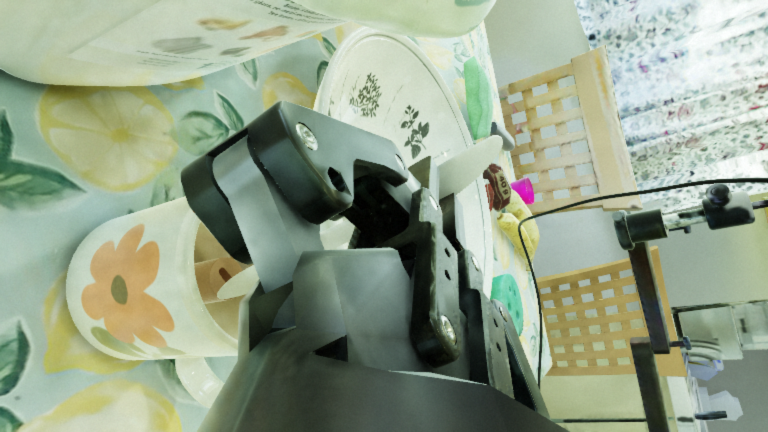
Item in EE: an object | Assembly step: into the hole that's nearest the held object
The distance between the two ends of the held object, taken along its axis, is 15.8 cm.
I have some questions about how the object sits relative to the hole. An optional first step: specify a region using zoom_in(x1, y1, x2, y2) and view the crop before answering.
zoom_in(140, 230, 270, 360)
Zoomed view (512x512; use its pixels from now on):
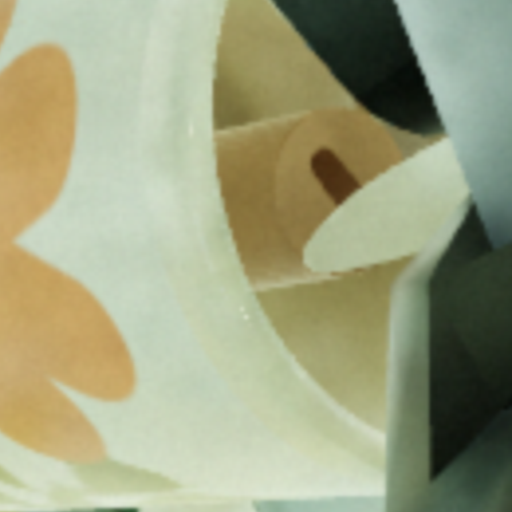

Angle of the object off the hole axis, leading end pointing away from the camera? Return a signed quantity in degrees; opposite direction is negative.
-4

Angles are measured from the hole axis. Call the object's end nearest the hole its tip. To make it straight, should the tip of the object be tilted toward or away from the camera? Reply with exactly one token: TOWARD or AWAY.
AWAY

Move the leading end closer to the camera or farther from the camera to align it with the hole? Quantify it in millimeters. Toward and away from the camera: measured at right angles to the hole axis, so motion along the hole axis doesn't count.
Farther, 16 mm

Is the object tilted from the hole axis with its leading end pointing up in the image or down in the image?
Down

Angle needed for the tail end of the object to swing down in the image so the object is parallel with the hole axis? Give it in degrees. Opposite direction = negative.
+13

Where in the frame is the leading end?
(307, 262)

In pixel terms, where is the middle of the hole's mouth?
(344, 189)

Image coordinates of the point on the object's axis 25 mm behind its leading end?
(445, 191)

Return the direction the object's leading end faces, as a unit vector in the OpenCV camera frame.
[-0.81, 0.42, 0.41]

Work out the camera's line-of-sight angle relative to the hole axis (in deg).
41°

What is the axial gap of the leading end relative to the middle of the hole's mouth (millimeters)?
10 mm

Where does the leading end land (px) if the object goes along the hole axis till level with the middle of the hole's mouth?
(255, 271)

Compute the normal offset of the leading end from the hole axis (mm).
18 mm

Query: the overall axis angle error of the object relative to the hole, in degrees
14°
